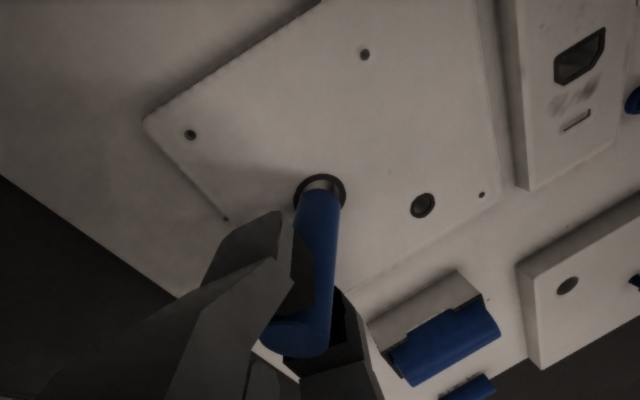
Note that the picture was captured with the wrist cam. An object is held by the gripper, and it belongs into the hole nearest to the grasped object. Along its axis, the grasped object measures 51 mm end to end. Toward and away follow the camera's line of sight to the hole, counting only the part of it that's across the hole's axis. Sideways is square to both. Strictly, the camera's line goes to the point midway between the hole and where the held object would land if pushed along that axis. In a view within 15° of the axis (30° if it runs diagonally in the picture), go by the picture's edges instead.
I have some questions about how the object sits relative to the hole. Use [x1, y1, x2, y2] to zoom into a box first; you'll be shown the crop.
[210, 110, 440, 340]
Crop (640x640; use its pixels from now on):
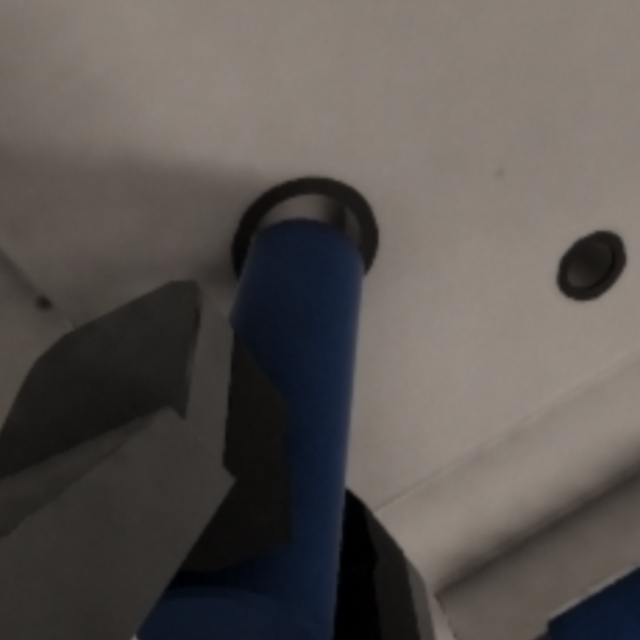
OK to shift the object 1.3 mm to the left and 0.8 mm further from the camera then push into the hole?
No. That move goes the wrong way. Swing the object's tail end 22° to the right, pivoting on its leading end. Shift the object 1.3 mm to the right and 0.8 mm further from the camera. Then guide it straight in.
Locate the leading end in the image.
(305, 265)
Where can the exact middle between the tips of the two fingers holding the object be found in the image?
(250, 451)
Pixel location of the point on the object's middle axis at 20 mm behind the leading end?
(284, 369)
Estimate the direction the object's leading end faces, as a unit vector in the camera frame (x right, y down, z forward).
[0.12, -0.58, 0.81]
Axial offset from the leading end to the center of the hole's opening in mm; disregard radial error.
5.4 mm
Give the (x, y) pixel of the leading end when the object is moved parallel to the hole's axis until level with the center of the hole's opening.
(296, 247)
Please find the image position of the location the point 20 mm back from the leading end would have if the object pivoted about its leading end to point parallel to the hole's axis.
(347, 347)
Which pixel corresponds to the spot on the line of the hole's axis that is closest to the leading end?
(315, 265)
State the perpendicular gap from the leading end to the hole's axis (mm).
1.5
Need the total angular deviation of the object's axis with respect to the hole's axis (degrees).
22
